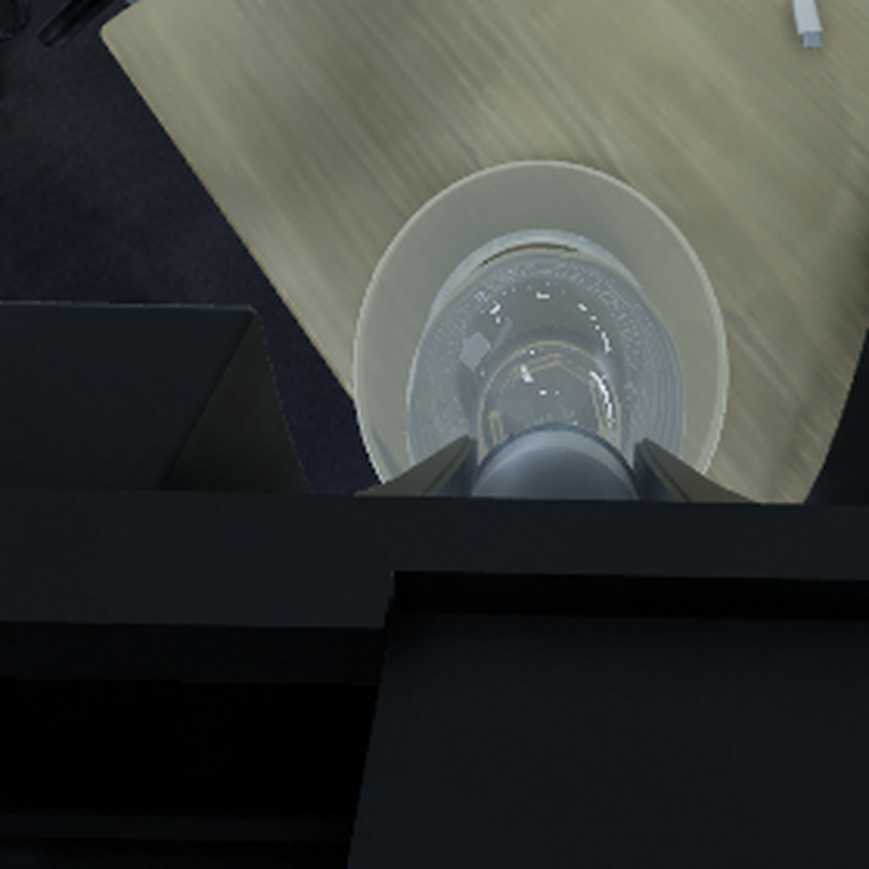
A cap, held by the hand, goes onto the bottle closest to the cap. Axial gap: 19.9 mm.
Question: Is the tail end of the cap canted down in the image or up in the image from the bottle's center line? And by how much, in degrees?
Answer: Hard to tell from this view: somewhere between 22 deg up and 15 deg down. A closer look or another angle would help.
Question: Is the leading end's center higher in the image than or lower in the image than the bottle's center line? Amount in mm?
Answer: 11.5 mm lower
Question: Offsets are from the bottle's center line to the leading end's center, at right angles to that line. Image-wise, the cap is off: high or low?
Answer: Low
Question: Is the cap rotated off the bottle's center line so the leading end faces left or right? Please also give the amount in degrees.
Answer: Can't tell exactly from this view: somewhere between 23 deg left and 14 deg right. A closer look or another angle would help.
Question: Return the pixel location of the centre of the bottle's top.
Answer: (550, 425)
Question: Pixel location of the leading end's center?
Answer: (553, 532)
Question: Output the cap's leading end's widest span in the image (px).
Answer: 232
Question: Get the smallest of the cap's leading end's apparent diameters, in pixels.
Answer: 192
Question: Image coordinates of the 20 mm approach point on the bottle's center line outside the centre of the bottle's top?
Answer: (552, 441)
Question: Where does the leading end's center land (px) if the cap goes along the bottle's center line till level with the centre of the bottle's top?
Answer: (551, 504)
